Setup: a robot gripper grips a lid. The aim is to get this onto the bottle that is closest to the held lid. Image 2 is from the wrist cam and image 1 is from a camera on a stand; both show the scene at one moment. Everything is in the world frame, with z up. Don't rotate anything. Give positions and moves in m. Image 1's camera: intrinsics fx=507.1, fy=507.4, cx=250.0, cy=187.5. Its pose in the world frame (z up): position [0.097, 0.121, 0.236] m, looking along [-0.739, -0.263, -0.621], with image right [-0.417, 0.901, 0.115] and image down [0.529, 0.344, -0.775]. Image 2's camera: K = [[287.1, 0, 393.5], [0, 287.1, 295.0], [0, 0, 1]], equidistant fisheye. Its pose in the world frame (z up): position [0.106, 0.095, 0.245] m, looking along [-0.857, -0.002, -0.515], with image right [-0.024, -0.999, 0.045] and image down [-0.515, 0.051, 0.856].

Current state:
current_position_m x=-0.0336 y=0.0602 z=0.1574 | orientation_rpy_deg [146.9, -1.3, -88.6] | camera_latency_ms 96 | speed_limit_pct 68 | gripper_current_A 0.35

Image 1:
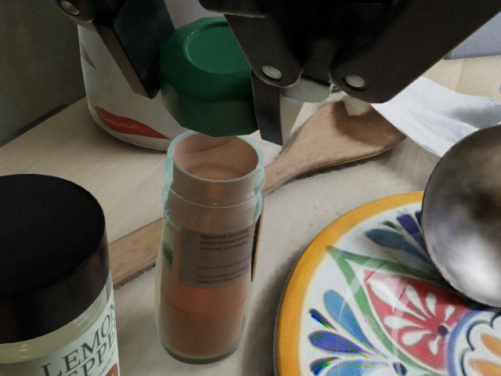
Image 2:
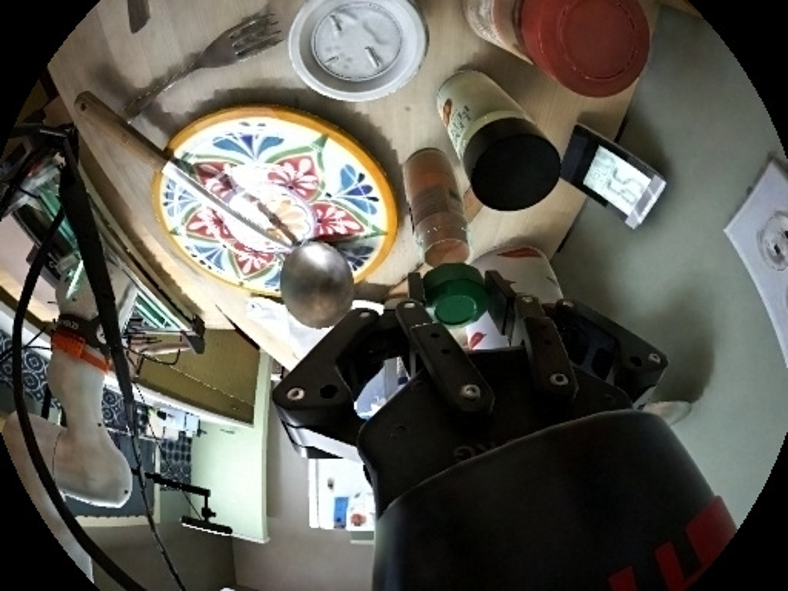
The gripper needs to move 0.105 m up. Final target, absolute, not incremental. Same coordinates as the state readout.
x=-0.0336 y=0.0602 z=0.2624
